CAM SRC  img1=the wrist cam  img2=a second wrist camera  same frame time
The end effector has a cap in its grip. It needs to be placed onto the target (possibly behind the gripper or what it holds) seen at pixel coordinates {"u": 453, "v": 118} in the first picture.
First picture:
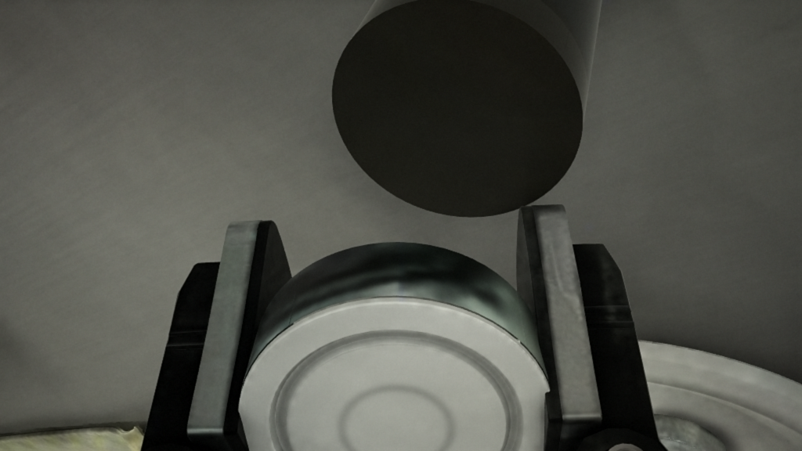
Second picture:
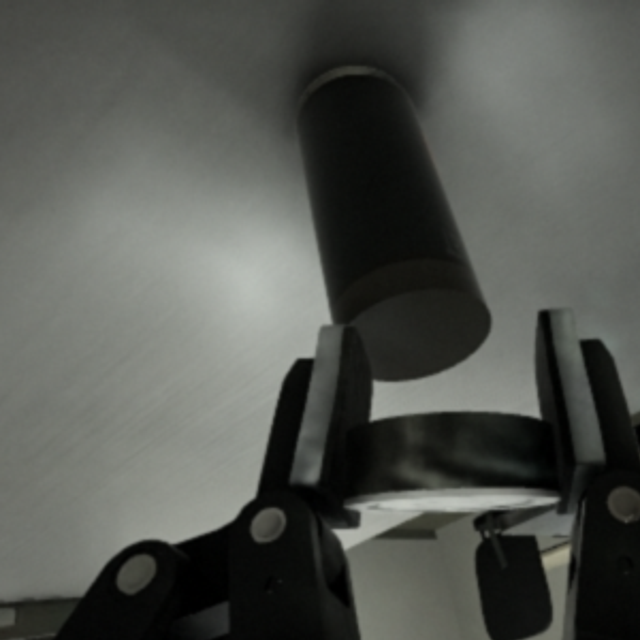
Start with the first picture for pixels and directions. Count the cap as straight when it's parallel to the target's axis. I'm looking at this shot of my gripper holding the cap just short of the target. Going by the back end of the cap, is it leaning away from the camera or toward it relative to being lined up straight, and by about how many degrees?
Toward the camera, 14°
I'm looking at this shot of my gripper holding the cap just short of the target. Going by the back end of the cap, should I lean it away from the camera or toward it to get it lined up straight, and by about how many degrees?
Away from the camera, 14°
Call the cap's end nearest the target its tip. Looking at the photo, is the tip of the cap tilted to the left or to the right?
To the left.
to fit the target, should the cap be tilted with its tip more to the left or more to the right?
right
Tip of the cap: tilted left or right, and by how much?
Left by 10°
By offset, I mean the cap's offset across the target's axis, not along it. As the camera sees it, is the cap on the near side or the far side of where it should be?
the far side
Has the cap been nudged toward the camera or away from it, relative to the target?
Away from it
